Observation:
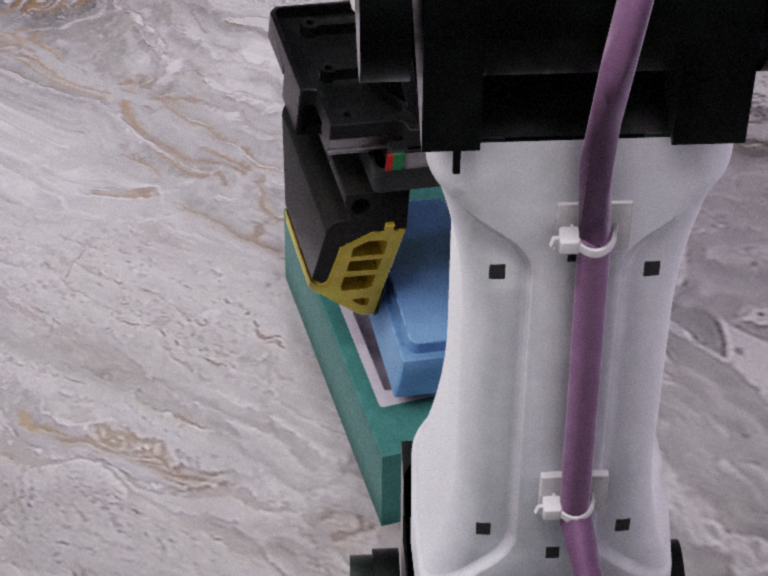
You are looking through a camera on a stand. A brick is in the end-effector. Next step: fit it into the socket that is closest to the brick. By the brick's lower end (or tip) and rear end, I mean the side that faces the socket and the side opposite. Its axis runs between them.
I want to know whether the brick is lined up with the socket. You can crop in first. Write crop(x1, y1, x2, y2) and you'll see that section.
crop(220, 200, 550, 530)
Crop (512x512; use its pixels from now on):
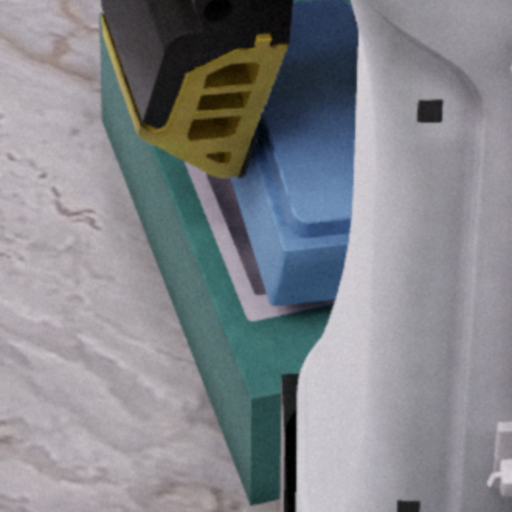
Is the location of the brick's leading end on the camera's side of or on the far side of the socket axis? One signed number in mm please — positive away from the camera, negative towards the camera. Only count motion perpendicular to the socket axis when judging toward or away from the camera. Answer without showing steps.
-10.9
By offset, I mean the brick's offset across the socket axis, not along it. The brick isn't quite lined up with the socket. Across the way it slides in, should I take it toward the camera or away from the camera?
away
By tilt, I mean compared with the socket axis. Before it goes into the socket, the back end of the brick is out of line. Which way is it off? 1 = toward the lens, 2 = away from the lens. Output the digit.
1
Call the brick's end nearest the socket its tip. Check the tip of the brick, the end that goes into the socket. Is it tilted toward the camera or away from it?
Away from it
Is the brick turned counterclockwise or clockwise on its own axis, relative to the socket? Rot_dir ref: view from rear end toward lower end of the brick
clockwise
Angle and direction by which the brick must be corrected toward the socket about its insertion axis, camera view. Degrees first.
2° counterclockwise
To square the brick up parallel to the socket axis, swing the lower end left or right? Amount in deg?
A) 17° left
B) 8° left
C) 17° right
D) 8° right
D
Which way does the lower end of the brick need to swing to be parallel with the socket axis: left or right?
right
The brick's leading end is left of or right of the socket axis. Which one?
right
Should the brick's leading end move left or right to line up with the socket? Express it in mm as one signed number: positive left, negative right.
+3.5
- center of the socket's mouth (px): (288, 171)
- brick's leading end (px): (304, 180)
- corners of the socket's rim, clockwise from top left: (169, 82), (320, 52), (413, 263), (255, 296)
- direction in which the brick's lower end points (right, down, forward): [-0.14, 0.63, 0.76]
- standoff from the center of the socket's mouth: 8.4 mm
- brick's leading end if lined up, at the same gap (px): (289, 143)
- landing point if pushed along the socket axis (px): (304, 207)
